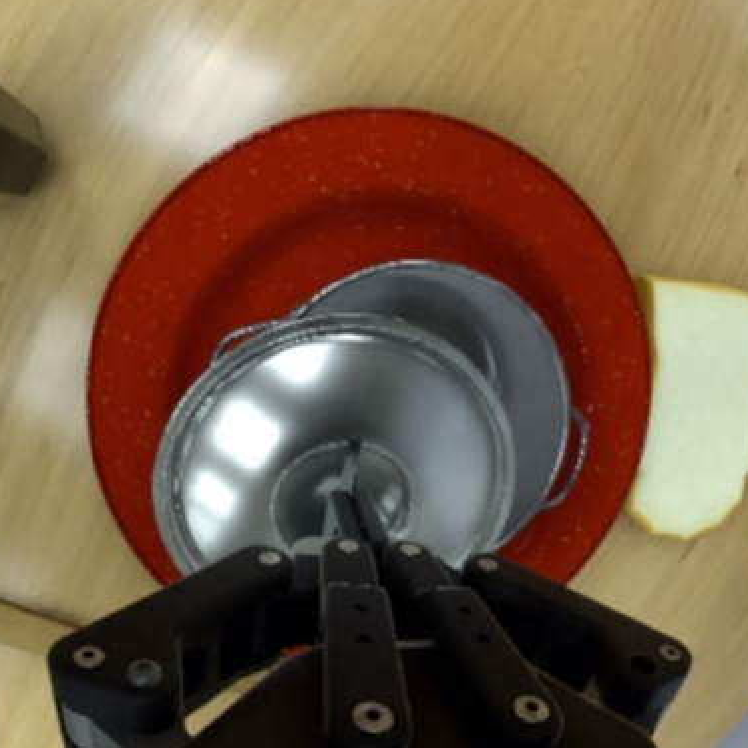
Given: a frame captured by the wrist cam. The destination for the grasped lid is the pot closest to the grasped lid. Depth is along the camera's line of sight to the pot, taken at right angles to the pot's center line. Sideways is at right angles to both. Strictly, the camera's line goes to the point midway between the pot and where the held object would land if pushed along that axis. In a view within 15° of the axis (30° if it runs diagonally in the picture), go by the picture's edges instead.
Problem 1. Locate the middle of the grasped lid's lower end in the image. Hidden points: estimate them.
[339, 494]

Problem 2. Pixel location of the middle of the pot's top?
[420, 435]

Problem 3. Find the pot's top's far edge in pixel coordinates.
[480, 564]

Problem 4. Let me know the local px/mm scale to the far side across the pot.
2.7

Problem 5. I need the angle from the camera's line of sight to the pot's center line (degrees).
23°

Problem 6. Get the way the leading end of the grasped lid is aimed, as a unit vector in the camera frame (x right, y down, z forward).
[-0.01, -0.41, 0.91]

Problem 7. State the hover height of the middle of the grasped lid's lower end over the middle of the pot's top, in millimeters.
11.3 mm

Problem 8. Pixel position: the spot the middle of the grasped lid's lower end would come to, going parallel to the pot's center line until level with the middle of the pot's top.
[336, 482]

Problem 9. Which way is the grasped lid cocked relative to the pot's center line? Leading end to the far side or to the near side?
Near side

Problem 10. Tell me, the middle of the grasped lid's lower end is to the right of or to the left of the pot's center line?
Left

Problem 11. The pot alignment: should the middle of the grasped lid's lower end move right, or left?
Right

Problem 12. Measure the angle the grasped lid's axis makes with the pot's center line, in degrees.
6°
